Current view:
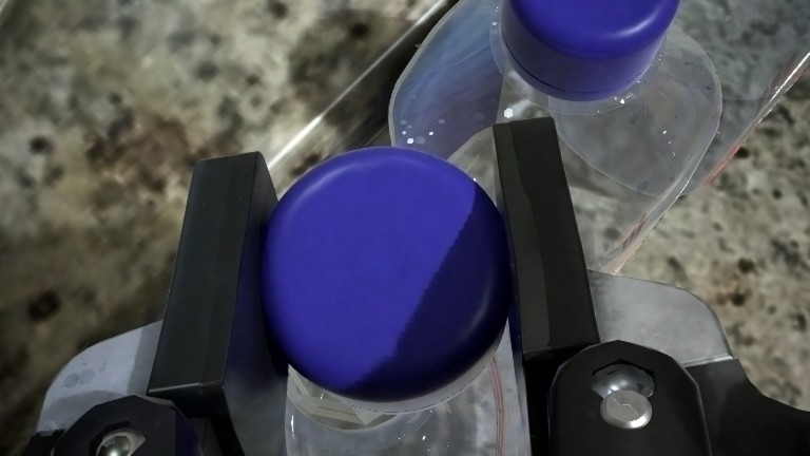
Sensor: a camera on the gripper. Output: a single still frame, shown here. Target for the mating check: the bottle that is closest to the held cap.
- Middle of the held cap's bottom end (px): [394, 299]
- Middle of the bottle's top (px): [343, 335]
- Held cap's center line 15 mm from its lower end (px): [384, 274]
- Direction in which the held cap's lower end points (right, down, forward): [0.06, 0.27, 0.96]
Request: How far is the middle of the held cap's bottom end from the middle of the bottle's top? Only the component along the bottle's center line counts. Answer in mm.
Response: Unclear when looking along the axis: probably 16 to 31 mm. A side view would help.
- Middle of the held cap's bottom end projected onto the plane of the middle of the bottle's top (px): [400, 328]
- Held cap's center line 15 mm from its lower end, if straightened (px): [388, 272]
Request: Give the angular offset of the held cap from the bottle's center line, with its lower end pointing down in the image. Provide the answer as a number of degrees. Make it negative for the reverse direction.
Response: -1
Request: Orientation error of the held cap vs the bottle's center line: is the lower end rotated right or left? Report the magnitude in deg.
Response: 2° right
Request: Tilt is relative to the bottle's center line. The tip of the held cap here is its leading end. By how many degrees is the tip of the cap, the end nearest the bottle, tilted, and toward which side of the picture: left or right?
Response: 2° to the right
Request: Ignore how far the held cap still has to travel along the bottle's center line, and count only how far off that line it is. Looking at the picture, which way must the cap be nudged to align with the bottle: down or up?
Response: Down
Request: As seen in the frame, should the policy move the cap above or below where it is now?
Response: Below
